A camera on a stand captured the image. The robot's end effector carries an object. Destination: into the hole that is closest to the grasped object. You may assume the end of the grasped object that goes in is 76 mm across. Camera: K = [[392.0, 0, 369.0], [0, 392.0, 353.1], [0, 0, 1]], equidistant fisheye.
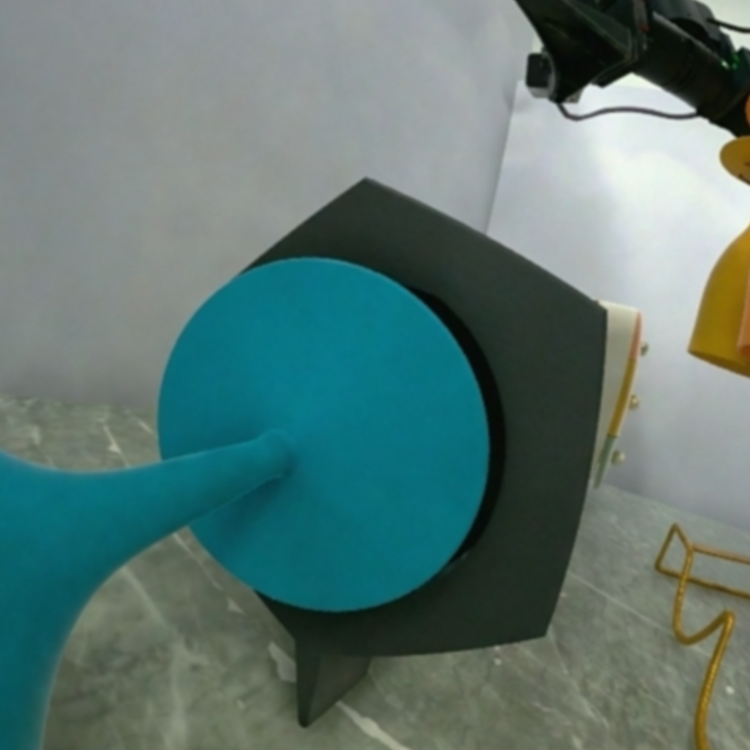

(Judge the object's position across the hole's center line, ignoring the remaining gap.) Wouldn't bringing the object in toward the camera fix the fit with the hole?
Yes

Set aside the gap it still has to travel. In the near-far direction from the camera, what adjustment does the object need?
Move it nearer the camera.

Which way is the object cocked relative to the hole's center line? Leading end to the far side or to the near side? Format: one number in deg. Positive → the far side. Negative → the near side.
14

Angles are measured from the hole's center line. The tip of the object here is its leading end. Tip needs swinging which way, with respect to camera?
Toward the camera.

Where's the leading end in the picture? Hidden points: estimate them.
(295, 446)

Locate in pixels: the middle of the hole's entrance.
(328, 439)

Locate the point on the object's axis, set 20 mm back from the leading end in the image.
(240, 468)

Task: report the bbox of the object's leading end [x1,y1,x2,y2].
[162, 260, 488, 606]

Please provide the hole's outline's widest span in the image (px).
334

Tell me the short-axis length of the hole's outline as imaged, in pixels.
282

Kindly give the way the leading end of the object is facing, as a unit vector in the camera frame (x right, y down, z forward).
[0.27, 0.03, 0.96]

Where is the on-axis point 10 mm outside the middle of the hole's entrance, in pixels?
(299, 442)

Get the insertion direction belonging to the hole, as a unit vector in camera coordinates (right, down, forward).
[0.50, 0.11, 0.86]

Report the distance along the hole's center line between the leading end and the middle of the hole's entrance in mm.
10.3 mm

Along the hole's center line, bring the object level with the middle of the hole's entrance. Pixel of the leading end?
(325, 442)

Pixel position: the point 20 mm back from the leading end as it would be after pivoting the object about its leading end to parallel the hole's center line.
(217, 454)

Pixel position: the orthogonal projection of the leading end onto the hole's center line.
(298, 442)

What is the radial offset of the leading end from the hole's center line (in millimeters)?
1.3
